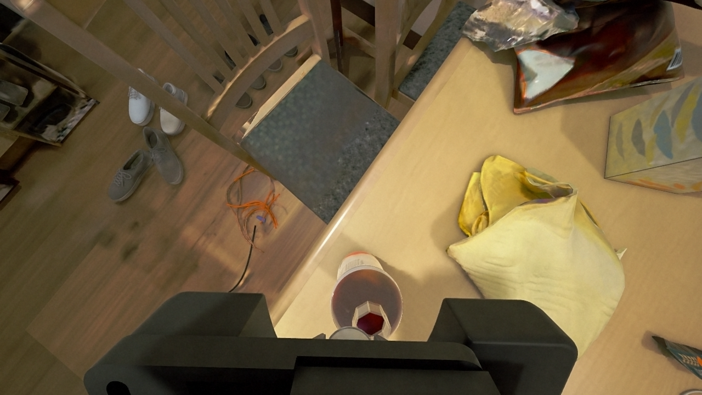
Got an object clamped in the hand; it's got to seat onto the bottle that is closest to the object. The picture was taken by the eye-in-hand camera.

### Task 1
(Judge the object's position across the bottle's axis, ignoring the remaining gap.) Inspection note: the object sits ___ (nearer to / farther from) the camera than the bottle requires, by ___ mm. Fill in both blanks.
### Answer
Farther from, 10.5 mm
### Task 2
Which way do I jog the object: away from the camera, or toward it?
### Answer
toward
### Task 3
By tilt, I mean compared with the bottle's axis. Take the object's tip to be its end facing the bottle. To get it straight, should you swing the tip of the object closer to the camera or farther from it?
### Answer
closer
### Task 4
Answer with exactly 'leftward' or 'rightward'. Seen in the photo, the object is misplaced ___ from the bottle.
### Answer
leftward
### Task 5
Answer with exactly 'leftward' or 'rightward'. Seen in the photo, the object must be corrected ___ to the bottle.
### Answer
rightward
